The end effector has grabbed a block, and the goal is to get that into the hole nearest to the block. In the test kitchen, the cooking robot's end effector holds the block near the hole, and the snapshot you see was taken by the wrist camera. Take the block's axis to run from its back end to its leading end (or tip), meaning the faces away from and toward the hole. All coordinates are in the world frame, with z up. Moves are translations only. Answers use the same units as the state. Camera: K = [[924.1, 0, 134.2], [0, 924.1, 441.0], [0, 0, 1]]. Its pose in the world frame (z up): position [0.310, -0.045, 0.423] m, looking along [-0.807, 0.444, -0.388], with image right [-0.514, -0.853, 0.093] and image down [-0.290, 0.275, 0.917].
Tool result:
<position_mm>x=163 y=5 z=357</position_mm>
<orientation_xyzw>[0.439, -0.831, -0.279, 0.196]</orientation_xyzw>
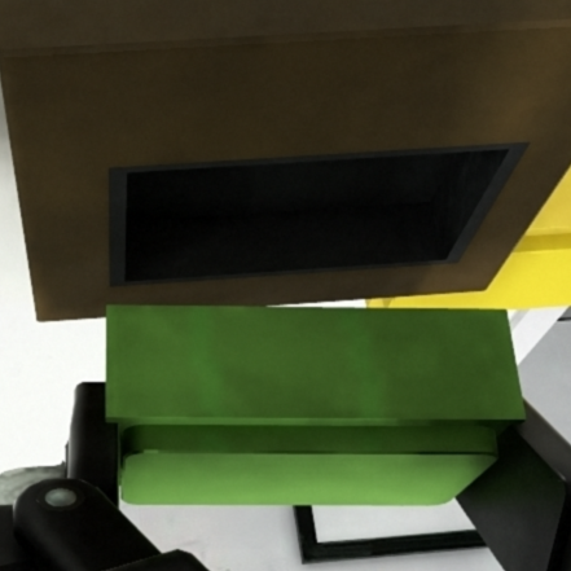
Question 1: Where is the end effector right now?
x=163 y=5 z=357
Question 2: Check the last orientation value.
[0.439, -0.831, -0.279, 0.196]
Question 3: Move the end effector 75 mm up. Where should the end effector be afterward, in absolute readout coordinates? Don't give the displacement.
x=163 y=5 z=432
